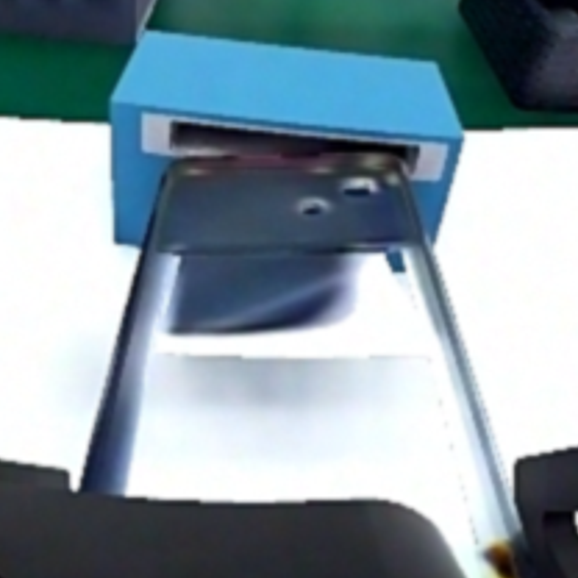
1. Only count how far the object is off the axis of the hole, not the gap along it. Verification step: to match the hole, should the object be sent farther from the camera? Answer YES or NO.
NO
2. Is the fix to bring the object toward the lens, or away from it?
Toward the lens, 3.9 mm.
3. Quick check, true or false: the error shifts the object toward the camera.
False
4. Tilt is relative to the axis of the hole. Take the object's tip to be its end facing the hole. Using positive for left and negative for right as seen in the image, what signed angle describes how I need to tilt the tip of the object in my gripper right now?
-2°
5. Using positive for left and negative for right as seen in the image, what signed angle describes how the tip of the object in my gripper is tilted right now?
2°
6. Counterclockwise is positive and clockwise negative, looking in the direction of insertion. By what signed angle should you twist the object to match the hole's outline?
-7°
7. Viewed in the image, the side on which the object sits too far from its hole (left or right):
Left
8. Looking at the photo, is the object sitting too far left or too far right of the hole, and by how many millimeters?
Too far left, 3.1 mm
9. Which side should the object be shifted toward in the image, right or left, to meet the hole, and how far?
Right, 3.1 mm
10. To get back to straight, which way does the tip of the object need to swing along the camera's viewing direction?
Toward the camera
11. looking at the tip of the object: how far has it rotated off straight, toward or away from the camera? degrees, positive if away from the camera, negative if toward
+5°
